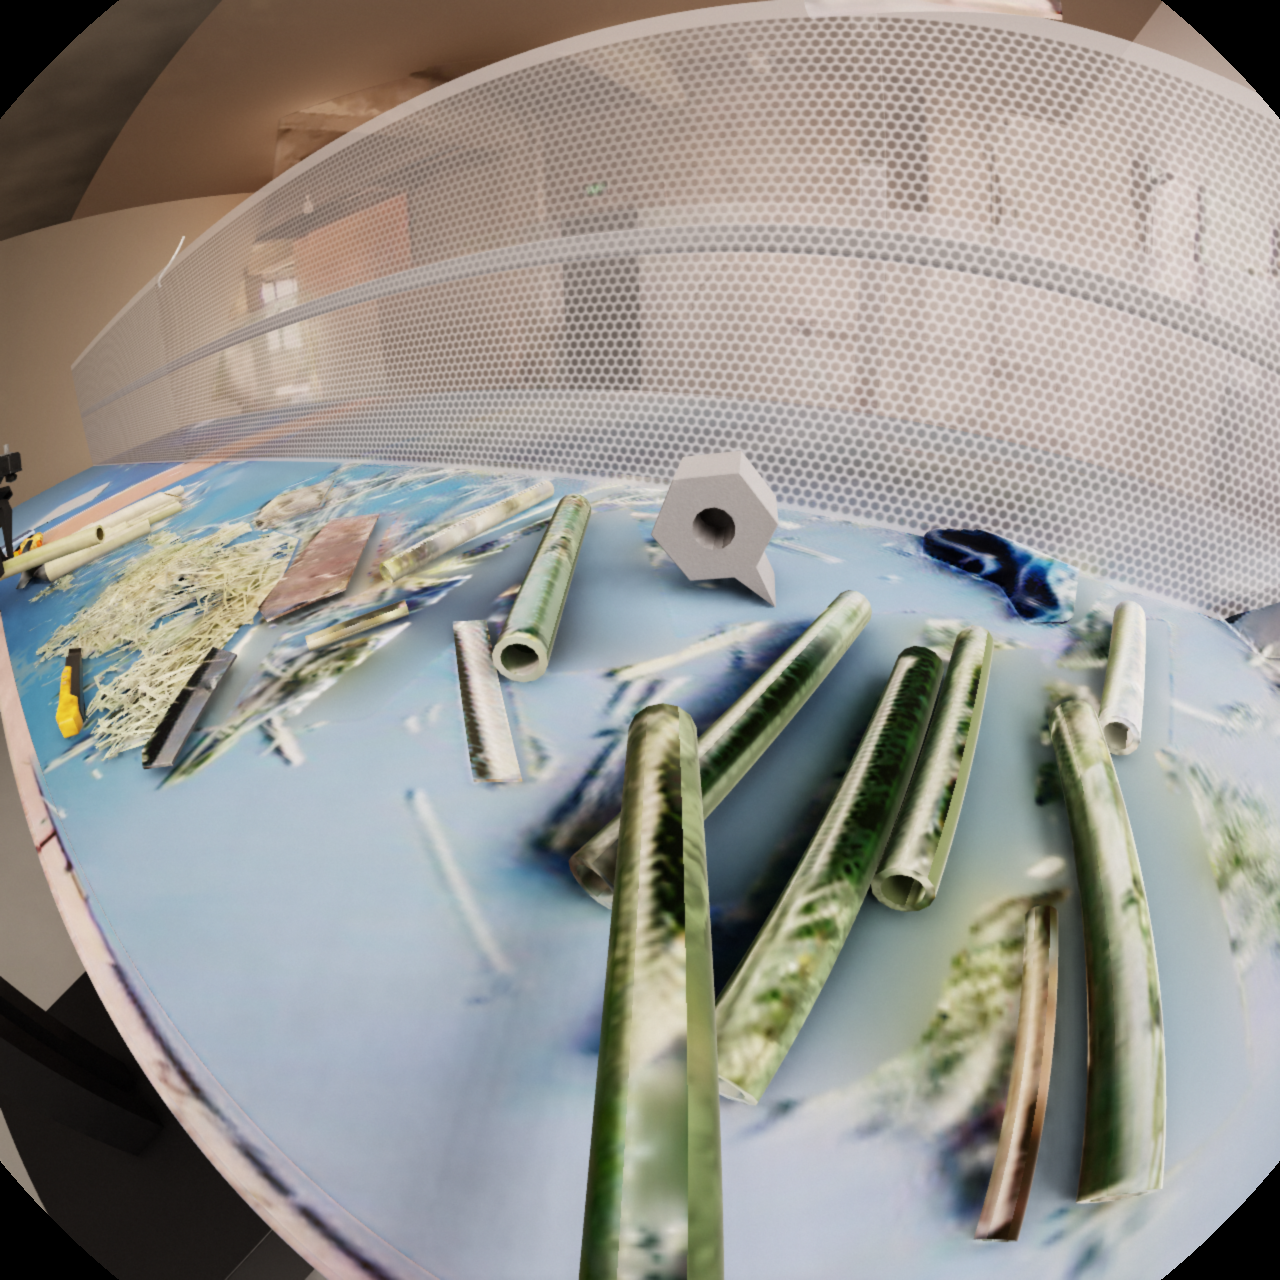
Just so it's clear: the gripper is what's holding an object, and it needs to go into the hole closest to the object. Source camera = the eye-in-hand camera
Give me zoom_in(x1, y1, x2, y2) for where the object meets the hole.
zoom_in(420, 350, 1070, 1000)
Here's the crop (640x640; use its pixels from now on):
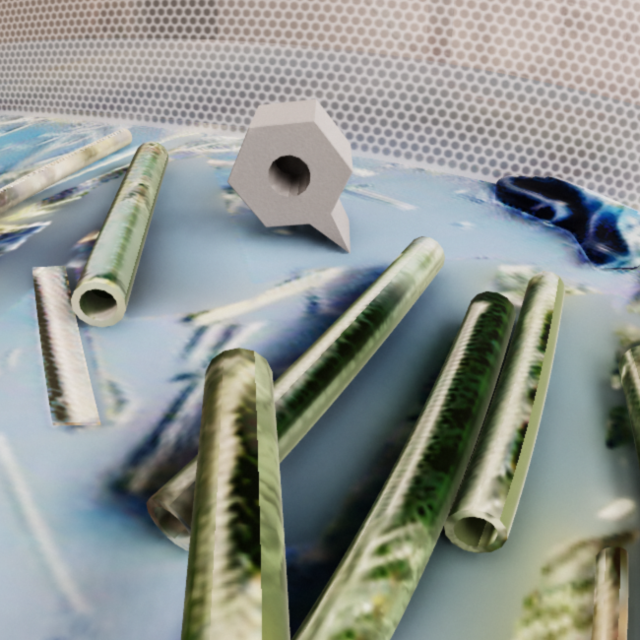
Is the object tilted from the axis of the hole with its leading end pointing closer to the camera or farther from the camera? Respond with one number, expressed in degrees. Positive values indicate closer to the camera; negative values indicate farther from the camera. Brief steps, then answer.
Leading end at (238, 377)
50 mm back along its center line: (238, 477)
If it were straight, that would be at (212, 488)
The difference has a component of 13.9 px closer to the camera
At about 1.96 px/mm, that's 13.9 / 1.96 = 7.1 mm
Its tail end leans asin(7.1 / 50) = 8° that way, so its leading end points farther from the camera
Answer: -8
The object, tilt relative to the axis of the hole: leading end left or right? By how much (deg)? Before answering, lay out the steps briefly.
Leading end at (238, 377)
50 mm back along its center line: (238, 477)
If it were straight, that would be at (212, 488)
The difference has a component of 22.3 px right
At about 3.41 px/mm, that's 22.3 / 3.41 = 6.5 mm
Its tail end leans asin(6.5 / 50) = 7° that way, so its leading end points left
Answer: 7 degrees left
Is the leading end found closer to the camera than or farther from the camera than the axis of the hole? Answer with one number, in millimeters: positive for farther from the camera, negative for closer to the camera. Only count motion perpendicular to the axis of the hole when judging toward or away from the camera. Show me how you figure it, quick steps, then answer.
Leading end at (238, 377), hole at (289, 176)
Gap along the axis ≈ 179.8 mm
Pushed straight in, it lands at (281, 183)
Its miss has a component of 8.3 px farther from the camera
Scale that way ≈ 1.46 px/mm
Offset = 8.3 / 1.46 = 5.7 mm
Answer: 5.7
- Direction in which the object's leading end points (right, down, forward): [0.03, -0.44, 0.90]
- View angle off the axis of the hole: 22 degrees
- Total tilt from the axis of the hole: 11 degrees
